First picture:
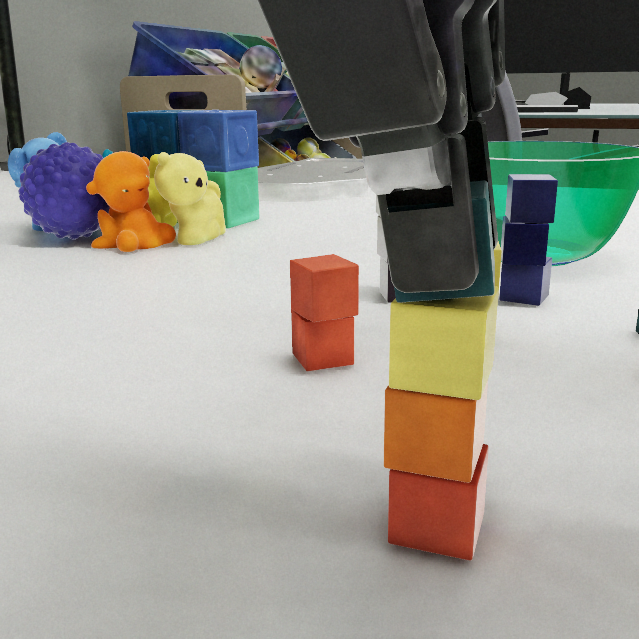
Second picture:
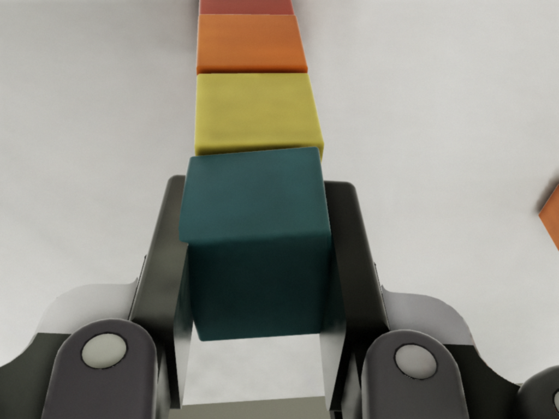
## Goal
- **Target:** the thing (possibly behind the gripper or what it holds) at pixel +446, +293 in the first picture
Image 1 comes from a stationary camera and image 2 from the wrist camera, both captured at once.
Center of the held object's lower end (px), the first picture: (447, 283)
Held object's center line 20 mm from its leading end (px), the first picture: (440, 213)
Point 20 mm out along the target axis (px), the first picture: (450, 222)
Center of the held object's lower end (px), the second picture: (260, 201)
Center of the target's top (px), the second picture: (259, 191)
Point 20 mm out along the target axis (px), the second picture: (265, 267)
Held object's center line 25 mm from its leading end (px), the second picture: (258, 291)
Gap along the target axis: 2.7 mm
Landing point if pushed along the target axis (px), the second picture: (259, 191)
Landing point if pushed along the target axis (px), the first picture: (447, 293)

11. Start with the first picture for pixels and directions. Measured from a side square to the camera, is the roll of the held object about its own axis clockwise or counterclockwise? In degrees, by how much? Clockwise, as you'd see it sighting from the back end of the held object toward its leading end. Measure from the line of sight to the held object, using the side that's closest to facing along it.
Clockwise, 6°

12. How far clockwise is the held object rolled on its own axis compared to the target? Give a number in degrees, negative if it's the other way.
-7

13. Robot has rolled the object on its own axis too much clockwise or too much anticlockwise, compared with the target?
anticlockwise

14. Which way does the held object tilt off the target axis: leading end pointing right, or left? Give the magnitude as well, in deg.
Right, 8°

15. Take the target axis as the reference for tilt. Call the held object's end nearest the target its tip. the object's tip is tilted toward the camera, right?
no
